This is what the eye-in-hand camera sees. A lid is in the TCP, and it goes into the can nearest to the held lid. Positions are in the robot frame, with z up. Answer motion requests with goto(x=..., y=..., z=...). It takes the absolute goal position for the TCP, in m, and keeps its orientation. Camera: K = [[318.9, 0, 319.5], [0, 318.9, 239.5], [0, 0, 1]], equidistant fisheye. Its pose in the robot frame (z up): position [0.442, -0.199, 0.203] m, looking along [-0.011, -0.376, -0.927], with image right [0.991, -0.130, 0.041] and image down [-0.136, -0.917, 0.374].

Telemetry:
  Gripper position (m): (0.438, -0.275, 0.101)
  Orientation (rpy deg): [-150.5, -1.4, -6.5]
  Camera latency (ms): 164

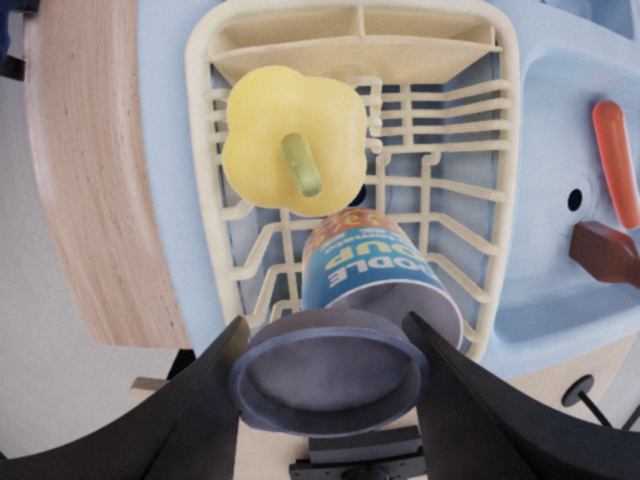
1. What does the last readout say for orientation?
[-150.5, -1.4, -6.5]
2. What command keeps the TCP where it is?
goto(x=0.438, y=-0.275, z=0.101)
